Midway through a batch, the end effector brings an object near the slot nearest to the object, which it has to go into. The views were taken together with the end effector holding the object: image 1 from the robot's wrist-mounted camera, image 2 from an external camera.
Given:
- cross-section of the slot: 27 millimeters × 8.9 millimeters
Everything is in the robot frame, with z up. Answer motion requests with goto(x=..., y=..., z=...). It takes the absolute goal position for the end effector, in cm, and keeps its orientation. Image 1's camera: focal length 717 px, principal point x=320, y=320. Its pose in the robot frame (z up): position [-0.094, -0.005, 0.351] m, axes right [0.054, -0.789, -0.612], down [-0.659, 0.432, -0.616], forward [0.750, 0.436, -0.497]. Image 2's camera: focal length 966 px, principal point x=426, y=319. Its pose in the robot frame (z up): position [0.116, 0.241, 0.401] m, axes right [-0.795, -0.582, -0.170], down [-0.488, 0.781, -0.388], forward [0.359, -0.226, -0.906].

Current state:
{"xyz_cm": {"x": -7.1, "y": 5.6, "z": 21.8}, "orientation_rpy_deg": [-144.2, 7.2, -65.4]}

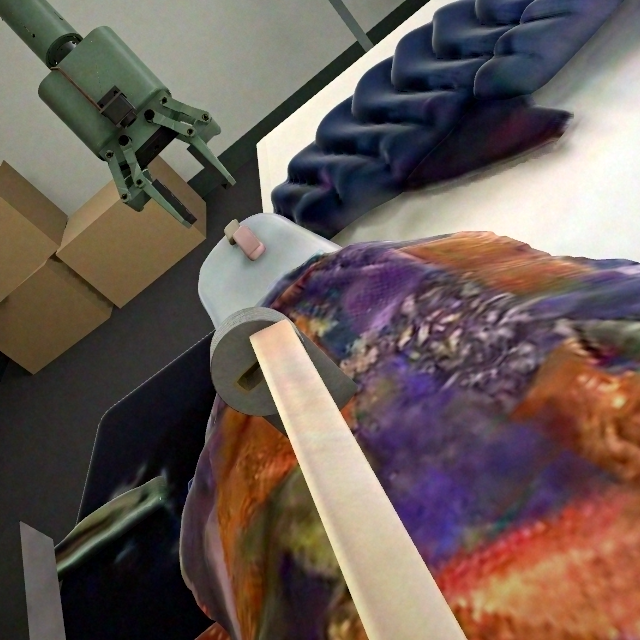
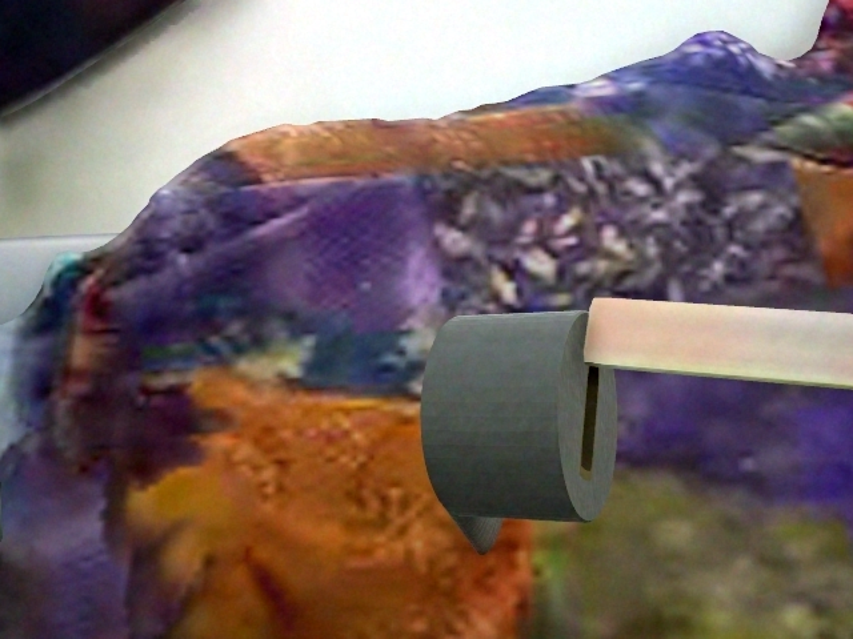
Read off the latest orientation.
[-144.2, 7.2, -65.4]
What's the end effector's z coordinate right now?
21.8 cm
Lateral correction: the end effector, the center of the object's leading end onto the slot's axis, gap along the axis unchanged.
goto(x=-8.2, y=6.9, z=20.6)
